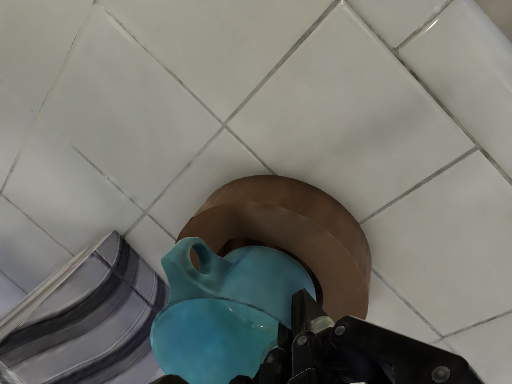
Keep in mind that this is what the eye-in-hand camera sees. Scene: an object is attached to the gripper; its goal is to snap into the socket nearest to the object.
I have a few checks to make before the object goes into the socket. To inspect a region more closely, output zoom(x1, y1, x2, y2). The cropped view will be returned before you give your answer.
zoom(160, 94, 450, 384)
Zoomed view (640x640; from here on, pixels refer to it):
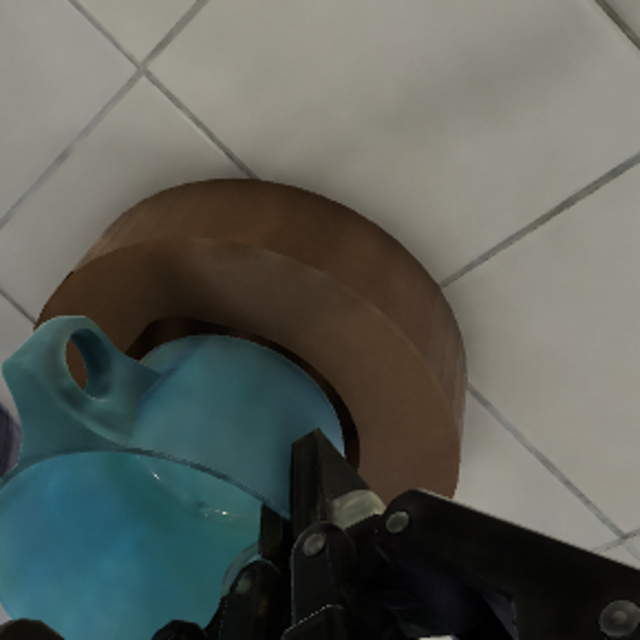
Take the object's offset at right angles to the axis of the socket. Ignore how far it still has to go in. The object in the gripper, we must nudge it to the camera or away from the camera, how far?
Away from the camera, 8 mm.
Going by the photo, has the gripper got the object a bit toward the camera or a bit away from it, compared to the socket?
A bit toward the camera, 8 mm.
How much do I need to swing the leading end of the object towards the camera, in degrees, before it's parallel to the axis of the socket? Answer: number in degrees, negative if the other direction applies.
1
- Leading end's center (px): (232, 422)
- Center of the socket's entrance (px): (228, 432)
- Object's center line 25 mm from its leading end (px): (208, 481)
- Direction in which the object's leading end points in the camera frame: [0.29, -0.46, 0.84]
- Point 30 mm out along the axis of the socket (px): (197, 504)
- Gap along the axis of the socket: 0.3 cm
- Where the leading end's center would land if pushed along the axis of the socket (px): (235, 415)
